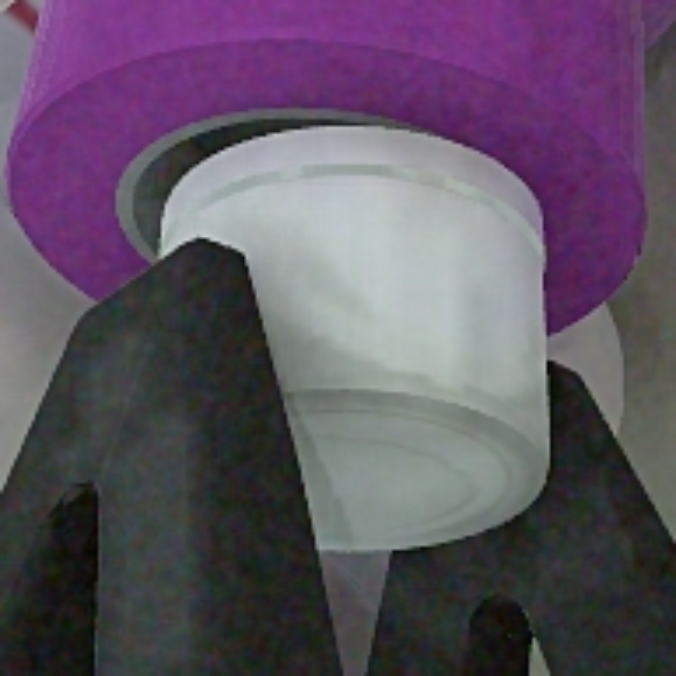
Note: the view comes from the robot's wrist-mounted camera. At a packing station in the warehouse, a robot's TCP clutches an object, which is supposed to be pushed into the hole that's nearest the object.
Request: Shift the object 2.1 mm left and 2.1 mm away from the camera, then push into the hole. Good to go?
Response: Not yet. Tilt the object's rear end 3.5° left, pivoting on its leading end. Then make that move, and slide it straight in.
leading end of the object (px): (353, 231)
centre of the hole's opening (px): (324, 226)
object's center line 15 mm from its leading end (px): (348, 436)
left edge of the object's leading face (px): (162, 222)
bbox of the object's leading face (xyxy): [163, 125, 542, 320]
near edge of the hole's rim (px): (333, 119)
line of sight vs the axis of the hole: 59.7°
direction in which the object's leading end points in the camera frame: [0.00, -0.77, 0.64]
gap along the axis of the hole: 1.4 mm
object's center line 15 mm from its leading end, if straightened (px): (334, 435)
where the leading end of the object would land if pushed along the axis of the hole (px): (354, 213)
